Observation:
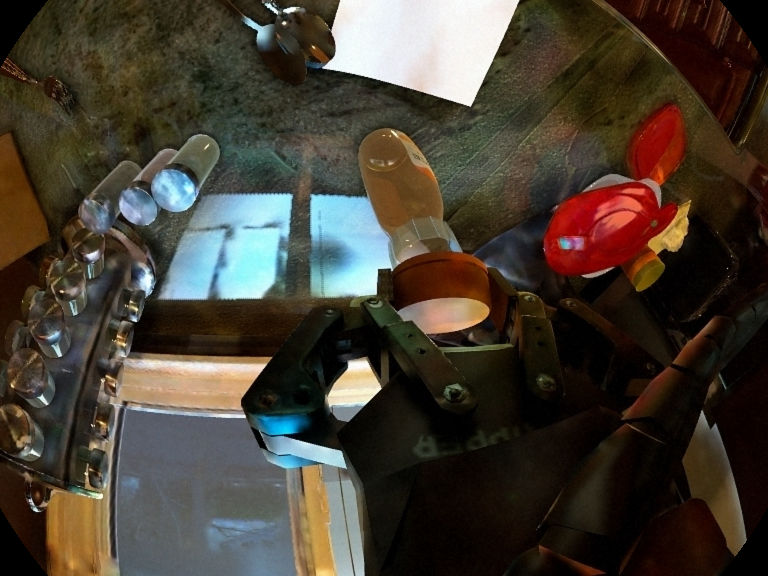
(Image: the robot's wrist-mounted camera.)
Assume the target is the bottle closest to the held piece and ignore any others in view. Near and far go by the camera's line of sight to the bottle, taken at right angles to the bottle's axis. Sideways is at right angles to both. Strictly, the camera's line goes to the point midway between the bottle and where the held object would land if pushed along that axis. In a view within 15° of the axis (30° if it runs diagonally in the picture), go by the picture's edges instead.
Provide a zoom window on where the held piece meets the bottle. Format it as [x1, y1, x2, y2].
[290, 120, 550, 380]
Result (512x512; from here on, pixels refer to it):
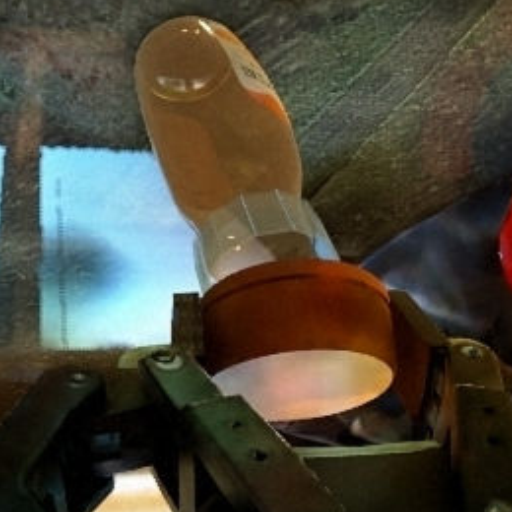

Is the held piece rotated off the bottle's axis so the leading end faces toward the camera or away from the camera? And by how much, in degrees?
Toward, 9 degrees

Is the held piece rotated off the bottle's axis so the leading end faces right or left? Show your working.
Leading end at (291, 310)
20 mm back along its center line: (298, 377)
If it were straight, that would be at (313, 367)
The difference has a component of 17.3 px left
At about 3.85 px/mm, that's 17.3 / 3.85 = 4.5 mm
Its back end leans asin(4.5 / 20) = 13° that way, so its leading end points right
=> Right

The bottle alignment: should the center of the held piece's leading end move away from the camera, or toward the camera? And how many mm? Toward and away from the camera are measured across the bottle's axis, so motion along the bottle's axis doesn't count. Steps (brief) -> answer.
Leading end at (291, 310), bottle at (272, 283)
Gap along the axis ≈ 29.9 mm
Pushed straight on, it lands at (264, 240)
Its miss has a component of 43.3 px toward the camera
Scale that way ≈ 2.15 px/mm
Offset = 43.3 / 2.15 = 20.1 mm
=> Away, 20.1 mm

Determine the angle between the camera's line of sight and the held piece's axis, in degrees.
61 degrees

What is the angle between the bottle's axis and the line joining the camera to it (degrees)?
48 degrees

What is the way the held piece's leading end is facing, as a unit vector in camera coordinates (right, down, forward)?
[-0.01, -0.88, 0.47]
